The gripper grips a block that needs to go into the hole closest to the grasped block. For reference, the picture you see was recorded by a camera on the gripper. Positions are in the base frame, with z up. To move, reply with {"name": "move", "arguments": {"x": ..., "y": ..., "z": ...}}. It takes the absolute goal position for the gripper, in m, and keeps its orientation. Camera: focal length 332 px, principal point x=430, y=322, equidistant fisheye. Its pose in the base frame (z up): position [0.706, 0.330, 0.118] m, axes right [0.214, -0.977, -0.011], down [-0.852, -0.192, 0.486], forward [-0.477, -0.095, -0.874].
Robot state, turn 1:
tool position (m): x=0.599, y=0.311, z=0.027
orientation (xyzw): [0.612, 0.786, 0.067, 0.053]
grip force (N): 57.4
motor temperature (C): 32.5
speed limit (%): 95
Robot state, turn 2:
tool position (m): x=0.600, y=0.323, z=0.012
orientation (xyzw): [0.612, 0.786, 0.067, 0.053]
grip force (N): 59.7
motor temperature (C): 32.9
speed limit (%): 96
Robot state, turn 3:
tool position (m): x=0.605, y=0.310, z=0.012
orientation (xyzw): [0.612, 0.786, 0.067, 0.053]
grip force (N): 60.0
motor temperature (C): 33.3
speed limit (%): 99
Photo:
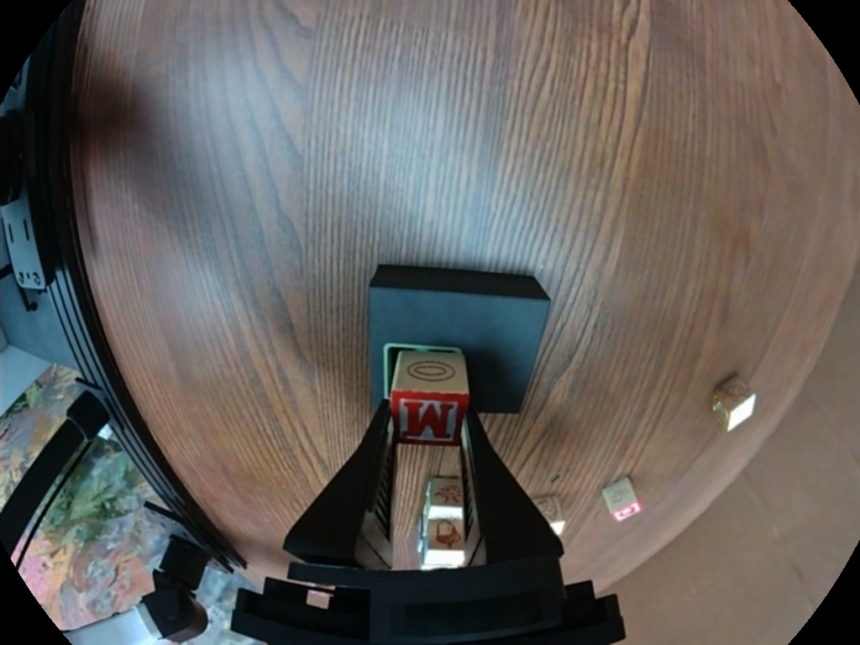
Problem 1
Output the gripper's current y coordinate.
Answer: 0.310
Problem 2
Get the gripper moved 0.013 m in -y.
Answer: {"name": "move", "arguments": {"x": 0.605, "y": 0.297, "z": 0.012}}
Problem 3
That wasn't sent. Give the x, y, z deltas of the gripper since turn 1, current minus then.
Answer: x=0.006, y=-0.001, z=-0.015
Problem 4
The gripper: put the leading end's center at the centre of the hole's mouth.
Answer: {"name": "move", "arguments": {"x": 0.604, "y": 0.314, "z": 0.011}}
